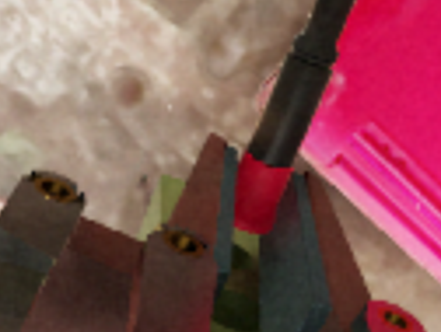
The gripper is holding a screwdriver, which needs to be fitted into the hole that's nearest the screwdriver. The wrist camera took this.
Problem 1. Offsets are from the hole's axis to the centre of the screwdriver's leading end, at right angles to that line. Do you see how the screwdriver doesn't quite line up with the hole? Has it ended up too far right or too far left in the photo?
It's ended up too far right.
